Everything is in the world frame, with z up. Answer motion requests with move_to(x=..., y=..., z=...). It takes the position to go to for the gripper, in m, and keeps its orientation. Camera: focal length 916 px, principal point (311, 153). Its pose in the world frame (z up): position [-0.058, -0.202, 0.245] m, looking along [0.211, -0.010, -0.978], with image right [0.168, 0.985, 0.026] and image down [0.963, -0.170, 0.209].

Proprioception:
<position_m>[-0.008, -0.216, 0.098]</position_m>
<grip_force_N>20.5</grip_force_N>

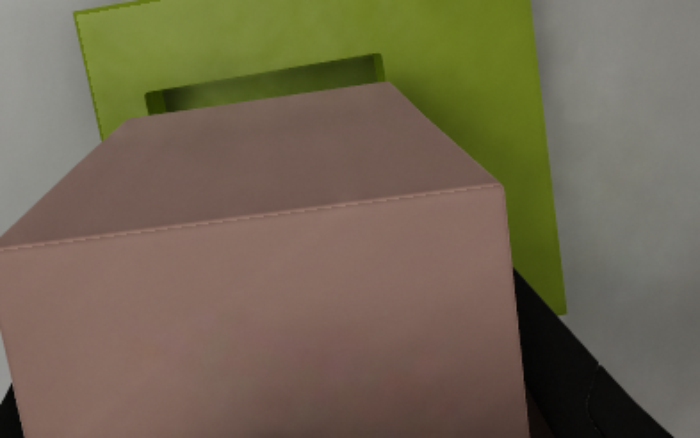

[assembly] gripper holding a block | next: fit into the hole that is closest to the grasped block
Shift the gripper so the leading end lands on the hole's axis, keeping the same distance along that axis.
move_to(x=-0.009, y=-0.215, z=0.098)
